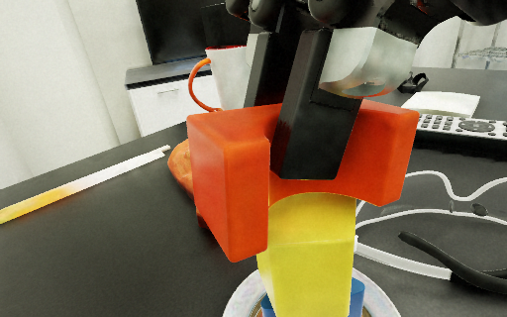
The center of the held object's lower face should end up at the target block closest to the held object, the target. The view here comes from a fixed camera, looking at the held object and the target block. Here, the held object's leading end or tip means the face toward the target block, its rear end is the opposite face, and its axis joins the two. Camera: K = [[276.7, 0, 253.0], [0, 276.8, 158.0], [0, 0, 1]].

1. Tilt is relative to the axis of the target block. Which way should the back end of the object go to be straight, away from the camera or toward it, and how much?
Toward the camera, 5 degrees.
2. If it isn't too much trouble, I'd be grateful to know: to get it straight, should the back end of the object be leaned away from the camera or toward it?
Toward
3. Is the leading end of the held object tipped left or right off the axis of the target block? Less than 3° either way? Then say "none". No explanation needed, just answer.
left
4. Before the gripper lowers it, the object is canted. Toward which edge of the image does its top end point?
Right
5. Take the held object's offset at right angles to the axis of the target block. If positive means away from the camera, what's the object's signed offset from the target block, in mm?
-7.1 mm
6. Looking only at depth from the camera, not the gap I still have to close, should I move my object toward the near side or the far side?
Toward the far side.
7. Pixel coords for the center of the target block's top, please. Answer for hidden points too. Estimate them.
(303, 206)
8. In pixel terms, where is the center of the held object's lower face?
(298, 203)
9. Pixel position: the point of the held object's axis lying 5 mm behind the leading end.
(299, 189)
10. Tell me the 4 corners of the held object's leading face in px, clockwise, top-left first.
(194, 205), (337, 166), (401, 200), (231, 266)
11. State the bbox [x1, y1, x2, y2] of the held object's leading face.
[194, 166, 401, 266]
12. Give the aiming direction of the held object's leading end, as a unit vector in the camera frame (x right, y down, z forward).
[0.00, 0.92, 0.40]
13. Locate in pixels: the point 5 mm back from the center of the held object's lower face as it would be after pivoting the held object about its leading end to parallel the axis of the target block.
(298, 190)
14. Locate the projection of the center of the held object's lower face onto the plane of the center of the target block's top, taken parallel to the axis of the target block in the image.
(299, 219)
